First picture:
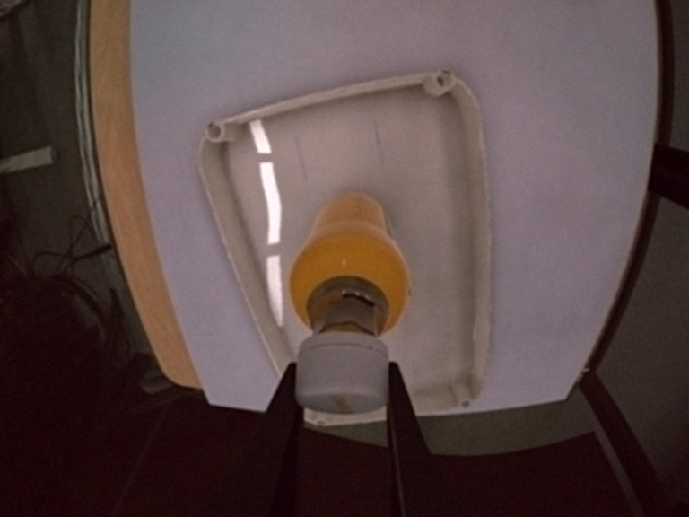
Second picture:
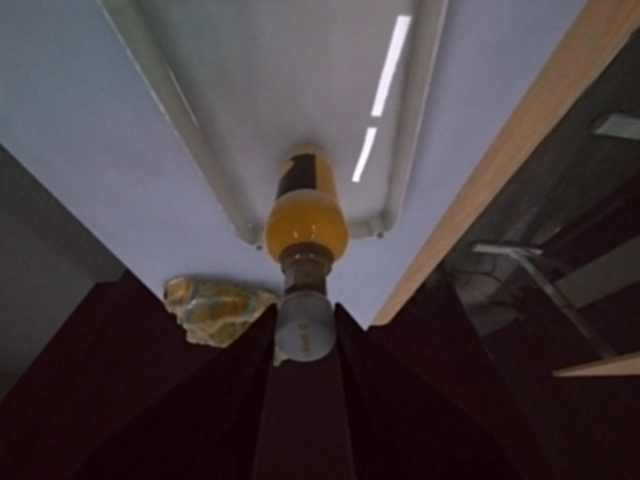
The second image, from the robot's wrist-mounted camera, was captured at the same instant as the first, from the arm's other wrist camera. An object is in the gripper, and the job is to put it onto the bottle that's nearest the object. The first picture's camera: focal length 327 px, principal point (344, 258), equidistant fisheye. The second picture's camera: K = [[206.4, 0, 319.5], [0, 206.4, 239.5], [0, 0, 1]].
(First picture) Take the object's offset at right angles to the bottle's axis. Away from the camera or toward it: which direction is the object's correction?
Away from the camera.
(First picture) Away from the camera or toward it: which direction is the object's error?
Toward the camera.
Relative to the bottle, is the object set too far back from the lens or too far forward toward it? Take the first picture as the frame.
Too far forward toward the lens, 5.7 mm.
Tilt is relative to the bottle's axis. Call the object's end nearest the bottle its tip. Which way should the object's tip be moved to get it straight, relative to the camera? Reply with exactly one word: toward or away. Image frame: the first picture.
away
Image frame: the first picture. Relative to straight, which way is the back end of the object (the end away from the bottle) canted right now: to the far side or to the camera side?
Far side
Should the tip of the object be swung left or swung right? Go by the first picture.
It should be swung right.
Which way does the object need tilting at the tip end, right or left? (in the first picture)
Right
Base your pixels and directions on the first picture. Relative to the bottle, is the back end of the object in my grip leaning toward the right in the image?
Yes
